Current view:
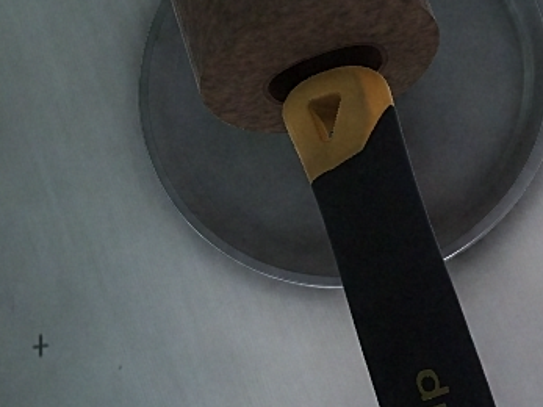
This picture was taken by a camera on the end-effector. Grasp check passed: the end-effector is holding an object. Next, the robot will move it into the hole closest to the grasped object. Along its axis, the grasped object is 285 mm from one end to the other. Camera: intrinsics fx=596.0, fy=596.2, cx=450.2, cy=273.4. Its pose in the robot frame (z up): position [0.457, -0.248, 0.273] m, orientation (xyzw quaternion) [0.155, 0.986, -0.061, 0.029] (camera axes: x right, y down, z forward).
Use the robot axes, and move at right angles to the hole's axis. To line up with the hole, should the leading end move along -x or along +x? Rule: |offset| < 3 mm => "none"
none
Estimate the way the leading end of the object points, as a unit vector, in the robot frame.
[0.03, -0.99, -0.12]
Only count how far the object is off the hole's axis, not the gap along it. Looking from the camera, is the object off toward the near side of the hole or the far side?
Near side
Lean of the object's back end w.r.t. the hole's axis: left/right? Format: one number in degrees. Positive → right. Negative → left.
-1
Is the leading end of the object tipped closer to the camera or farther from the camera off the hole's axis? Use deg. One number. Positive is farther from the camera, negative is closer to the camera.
7
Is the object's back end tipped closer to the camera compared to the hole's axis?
yes
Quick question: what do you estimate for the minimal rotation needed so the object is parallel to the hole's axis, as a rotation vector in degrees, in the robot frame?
[-7, 0, 0]
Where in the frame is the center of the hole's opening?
(326, 75)
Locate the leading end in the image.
(330, 84)
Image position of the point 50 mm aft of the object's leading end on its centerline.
(372, 216)
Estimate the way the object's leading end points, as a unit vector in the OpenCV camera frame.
[-0.31, -0.92, 0.25]
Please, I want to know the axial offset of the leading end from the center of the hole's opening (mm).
6.2 mm
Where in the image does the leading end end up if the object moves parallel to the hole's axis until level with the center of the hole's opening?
(324, 68)
